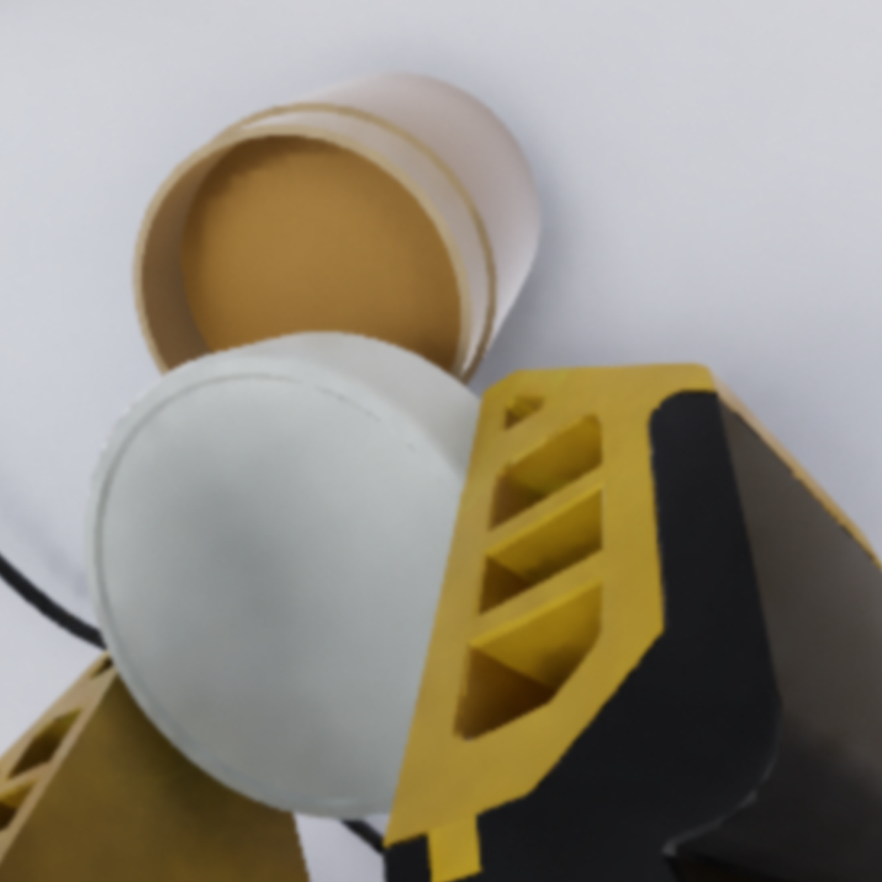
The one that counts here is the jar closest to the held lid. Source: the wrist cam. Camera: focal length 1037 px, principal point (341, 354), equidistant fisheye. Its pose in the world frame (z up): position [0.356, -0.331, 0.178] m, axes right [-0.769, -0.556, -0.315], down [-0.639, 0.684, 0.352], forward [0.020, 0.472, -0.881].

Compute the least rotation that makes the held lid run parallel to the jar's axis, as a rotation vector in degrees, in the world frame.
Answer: [-3, -14, 0]

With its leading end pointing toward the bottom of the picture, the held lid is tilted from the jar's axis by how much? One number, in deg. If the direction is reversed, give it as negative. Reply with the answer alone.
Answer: 11

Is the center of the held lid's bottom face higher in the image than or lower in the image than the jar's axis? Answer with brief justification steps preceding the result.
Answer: Leading end at (338, 560), jar at (292, 304)
Gap along the axis ≈ 23.5 mm
Pushed straight on, it lands at (392, 471)
Its miss has a component of 153.4 px toward the bottom of the picture
Scale that way ≈ 6.81 px/mm
Offset = 153.4 / 6.81 = 22.5 mm
Answer: lower

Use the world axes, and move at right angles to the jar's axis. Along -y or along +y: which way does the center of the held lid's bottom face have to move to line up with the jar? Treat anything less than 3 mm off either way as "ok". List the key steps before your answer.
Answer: Move right ≈ -14.3 mm, along [-0.81, -0.59, 0.00]
Move toward the bottom of the picture ≈ -22.5 mm, along [-0.59, 0.81, 0.00]
y: -14.3 × -0.59 + -22.5 × 0.81 = -9.8 mm
Answer: -y

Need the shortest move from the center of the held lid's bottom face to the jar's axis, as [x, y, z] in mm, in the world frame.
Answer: [24.8, -9.9, 0.0]

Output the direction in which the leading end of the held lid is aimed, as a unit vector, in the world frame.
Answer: [-0.24, 0.06, -0.97]

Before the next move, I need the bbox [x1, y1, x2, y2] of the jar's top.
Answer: [131, 122, 473, 470]

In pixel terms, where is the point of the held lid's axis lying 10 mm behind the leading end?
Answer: (296, 588)

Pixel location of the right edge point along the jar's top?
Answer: (473, 325)

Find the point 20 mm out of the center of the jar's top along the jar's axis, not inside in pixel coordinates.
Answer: (230, 358)

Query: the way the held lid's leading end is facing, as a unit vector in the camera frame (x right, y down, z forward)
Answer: [0.46, -0.15, 0.88]

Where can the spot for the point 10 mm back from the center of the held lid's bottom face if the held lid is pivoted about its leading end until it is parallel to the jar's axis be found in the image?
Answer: (309, 606)
